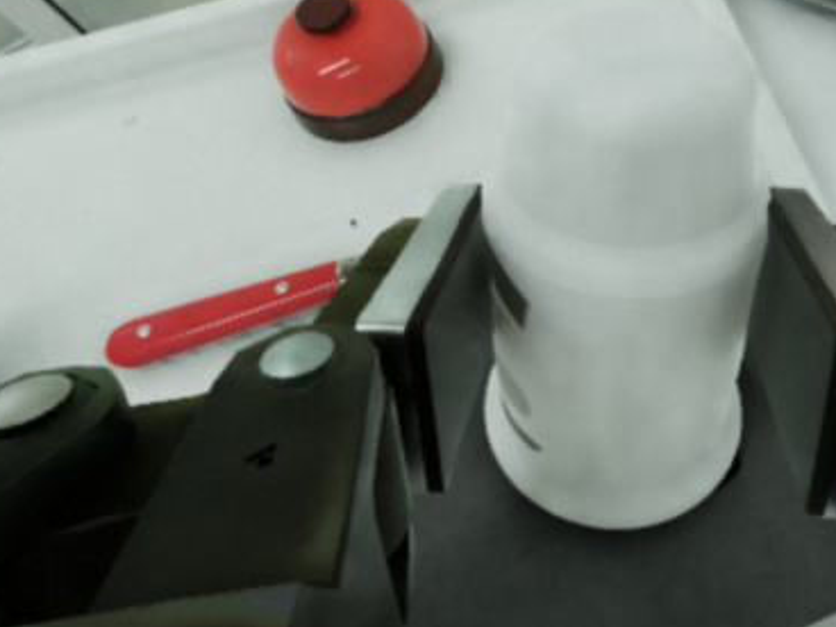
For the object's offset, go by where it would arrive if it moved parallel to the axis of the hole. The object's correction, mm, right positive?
4 mm

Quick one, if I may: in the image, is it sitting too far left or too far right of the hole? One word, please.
left

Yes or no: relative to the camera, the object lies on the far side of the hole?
No
